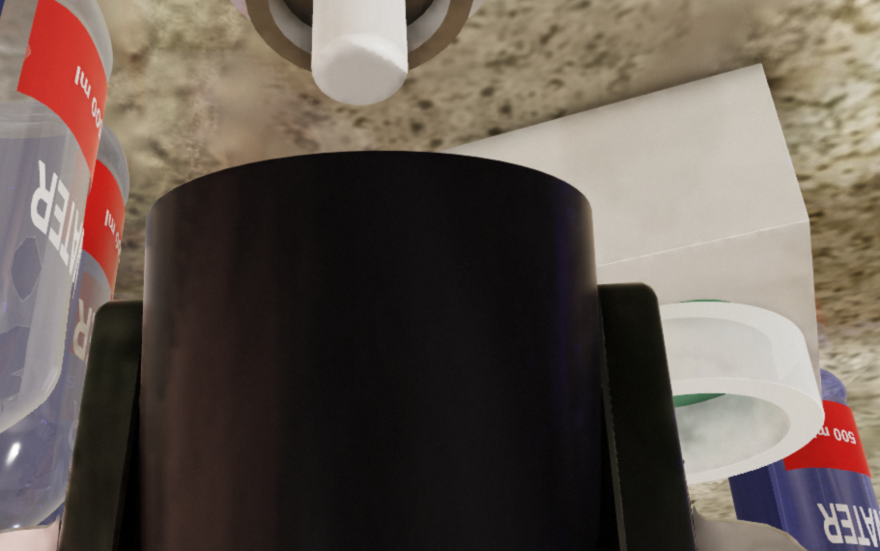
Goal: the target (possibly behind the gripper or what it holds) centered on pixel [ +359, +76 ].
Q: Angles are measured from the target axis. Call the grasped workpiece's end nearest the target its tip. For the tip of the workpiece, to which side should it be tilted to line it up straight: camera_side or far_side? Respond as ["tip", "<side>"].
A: ["tip", "far_side"]

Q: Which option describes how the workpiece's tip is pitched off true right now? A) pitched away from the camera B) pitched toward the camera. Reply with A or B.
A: B

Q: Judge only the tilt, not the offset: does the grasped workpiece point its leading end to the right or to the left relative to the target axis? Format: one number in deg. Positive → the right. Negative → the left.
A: 0

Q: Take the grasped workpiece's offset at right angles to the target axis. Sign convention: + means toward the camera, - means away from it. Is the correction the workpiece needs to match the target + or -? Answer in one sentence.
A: The correction is +.

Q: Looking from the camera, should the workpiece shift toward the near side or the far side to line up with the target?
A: Near side

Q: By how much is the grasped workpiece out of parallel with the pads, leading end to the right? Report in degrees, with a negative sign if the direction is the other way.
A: 0

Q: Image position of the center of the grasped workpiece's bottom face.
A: [367, 227]

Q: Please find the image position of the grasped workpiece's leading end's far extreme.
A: [367, 279]

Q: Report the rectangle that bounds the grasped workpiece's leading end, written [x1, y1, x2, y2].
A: [146, 148, 590, 279]

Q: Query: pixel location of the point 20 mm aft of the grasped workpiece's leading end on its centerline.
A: [371, 397]

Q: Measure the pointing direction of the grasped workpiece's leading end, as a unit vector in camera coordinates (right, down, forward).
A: [-0.01, -0.97, 0.23]

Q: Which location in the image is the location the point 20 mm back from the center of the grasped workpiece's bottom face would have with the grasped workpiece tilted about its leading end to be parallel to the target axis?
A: [369, 379]

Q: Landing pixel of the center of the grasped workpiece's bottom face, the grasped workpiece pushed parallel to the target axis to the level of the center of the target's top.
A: [366, 106]
